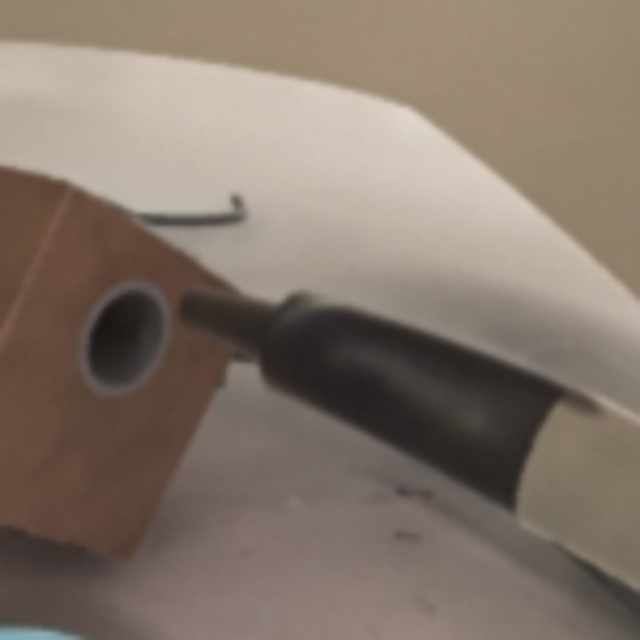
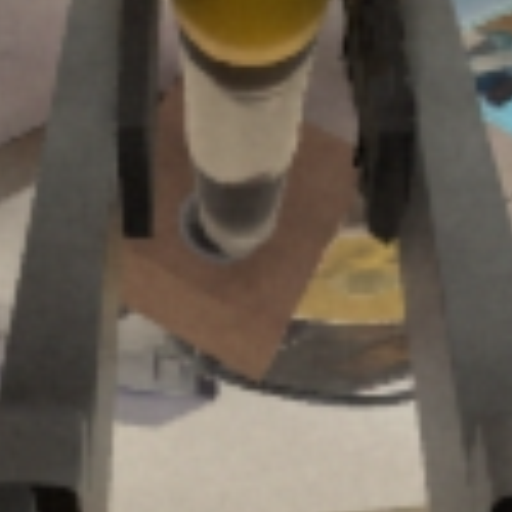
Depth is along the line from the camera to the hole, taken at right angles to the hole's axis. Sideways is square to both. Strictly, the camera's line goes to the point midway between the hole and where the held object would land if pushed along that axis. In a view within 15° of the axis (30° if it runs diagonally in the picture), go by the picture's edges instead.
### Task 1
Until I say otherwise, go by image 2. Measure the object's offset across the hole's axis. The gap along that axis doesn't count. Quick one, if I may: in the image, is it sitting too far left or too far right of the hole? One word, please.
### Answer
right
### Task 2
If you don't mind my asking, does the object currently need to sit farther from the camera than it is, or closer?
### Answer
farther
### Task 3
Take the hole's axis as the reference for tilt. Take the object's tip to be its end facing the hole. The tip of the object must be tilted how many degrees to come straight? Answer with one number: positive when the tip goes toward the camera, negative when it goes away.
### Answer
+2°
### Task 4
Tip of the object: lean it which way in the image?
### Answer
Left
